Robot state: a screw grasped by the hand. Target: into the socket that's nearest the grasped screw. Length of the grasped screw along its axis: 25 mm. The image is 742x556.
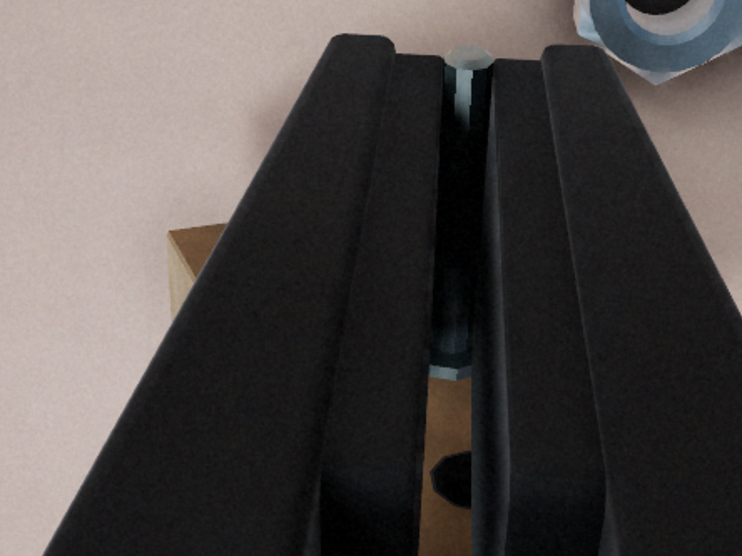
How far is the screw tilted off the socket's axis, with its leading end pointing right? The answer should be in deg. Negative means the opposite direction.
1

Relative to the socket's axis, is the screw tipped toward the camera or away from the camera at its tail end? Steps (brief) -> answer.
Leading end at [449, 366]
20 mm back along its center line: [464, 124]
If it were straight, that would be at [474, 106]
The difference has a component of 15.8 px toward the camera
At about 5.66 px/mm, that's 15.8 / 5.66 = 2.8 mm
Its tail end leans asin(2.8 / 20) = 8° that way, so its leading end points away from the camera
=> toward

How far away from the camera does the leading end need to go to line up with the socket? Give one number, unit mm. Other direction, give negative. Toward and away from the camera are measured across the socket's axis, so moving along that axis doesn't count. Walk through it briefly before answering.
Leading end at [449, 366], socket at [476, 479]
Gap along the axis ≈ 11.7 mm
Pushed straight in, it lands at [437, 489]
Its miss has a component of 13.9 px toward the camera
Scale that way ≈ 8.07 px/mm
Offset = 13.9 / 8.07 = 1.7 mm
=> 1.7
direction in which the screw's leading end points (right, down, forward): [-0.03, 0.77, 0.63]
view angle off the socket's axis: 51°
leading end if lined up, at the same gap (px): [490, 357]
